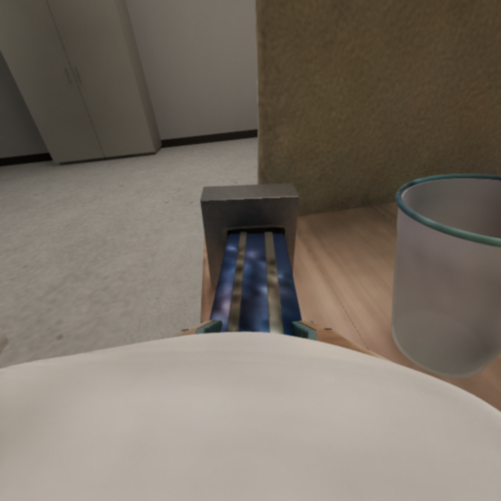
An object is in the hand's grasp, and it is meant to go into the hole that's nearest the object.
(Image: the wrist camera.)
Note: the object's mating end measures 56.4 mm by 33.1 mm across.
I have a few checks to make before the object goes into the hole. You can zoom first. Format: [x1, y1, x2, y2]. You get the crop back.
[150, 170, 340, 360]
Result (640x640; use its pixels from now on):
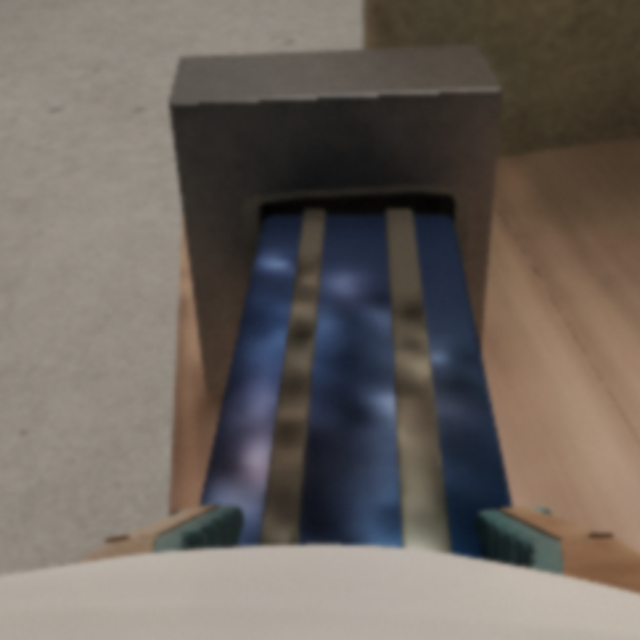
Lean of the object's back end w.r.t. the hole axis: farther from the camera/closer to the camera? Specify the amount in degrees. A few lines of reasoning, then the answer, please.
If it were straight, the object would be seen about 31° from end-on
It's seen about 28° from end-on
Its back end leans 31 - 28 = 3° closer to the camera, so its leading end points farther from the camera
Answer: 3° closer
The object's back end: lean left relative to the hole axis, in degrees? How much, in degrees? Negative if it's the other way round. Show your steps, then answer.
Leading end at (358,256)
50 mm back along its center line: (357,348)
If it were straight, that would be at (375,356)
The difference has a component of 15.9 px left
At about 3.92 px/mm, that's 15.9 / 3.92 = 4.1 mm
Its back end leans asin(4.1 / 50) = 5° that way, so its leading end points right
Answer: 5
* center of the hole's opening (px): (357,248)
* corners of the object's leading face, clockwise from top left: (264,208), (452,207), (447,302), (269,302)
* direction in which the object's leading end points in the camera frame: [0.02, -0.48, 0.88]
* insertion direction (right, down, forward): [-0.07, -0.53, 0.85]
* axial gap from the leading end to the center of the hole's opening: 4.7 mm
